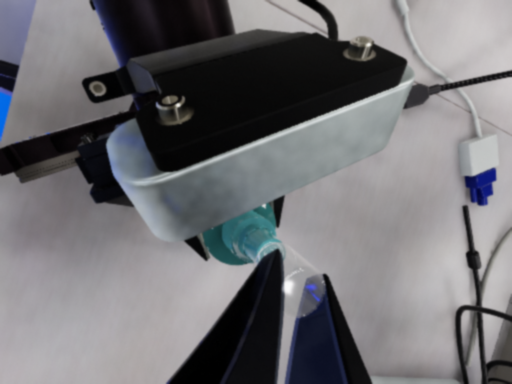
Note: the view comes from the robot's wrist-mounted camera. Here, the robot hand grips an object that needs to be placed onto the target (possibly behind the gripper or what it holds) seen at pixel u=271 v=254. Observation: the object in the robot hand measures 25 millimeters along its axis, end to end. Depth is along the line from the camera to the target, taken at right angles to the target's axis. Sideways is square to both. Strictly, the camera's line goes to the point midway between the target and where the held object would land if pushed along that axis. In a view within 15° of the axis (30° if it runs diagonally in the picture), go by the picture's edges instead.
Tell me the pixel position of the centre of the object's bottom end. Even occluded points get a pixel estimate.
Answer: (275, 265)
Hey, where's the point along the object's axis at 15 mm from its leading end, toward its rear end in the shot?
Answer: (289, 280)
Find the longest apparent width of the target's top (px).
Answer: 33
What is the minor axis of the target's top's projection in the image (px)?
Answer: 29
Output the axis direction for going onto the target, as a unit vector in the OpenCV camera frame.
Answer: [-0.32, -0.12, 0.94]
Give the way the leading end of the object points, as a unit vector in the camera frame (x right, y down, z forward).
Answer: [-0.30, -0.13, 0.94]
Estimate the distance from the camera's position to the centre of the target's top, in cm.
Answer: 12.1 cm
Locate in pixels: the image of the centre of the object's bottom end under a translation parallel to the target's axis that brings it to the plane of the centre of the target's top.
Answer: (274, 263)
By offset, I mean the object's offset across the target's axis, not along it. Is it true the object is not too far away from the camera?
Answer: No
